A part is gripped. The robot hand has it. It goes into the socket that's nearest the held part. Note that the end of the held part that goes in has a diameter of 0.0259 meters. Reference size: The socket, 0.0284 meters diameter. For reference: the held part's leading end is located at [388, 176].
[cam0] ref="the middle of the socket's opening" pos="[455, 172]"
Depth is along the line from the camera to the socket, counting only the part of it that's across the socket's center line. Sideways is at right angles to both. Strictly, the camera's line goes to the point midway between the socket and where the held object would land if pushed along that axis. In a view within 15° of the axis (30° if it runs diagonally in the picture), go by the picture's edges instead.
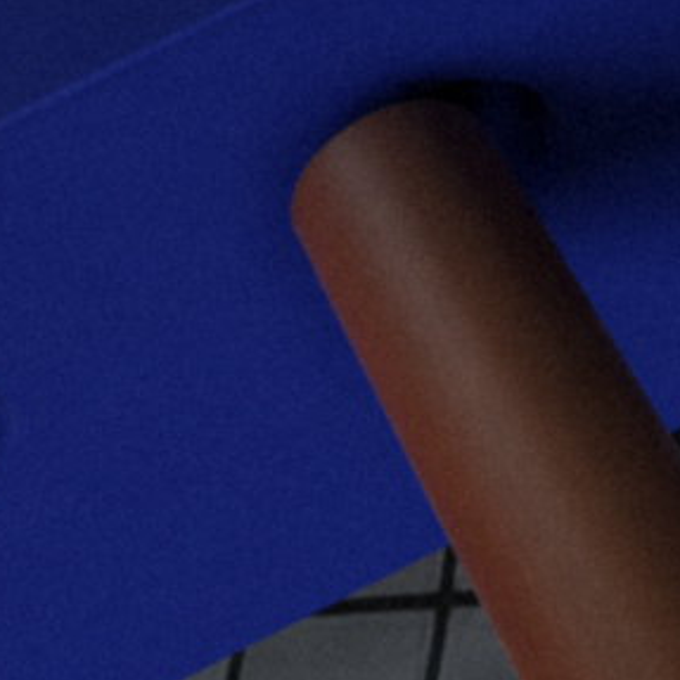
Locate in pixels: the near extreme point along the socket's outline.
[415, 95]

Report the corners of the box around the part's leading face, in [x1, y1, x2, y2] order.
[287, 95, 487, 253]

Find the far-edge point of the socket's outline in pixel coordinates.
[493, 243]

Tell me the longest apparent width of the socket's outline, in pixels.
229 px

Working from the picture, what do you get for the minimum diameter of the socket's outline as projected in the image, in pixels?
165 px

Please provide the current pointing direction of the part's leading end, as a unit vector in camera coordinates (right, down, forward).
[-0.40, -0.71, 0.58]

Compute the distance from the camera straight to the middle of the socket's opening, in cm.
25.2 cm

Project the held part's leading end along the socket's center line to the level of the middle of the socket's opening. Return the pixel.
[380, 161]

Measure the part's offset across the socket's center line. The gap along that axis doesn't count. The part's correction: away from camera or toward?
Away from the camera.

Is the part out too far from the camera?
No

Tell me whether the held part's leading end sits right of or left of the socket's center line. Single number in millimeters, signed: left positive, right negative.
+7.5

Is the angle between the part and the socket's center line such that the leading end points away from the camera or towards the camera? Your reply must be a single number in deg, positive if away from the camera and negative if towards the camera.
-8

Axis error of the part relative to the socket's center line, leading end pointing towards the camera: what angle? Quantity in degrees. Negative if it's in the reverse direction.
+8
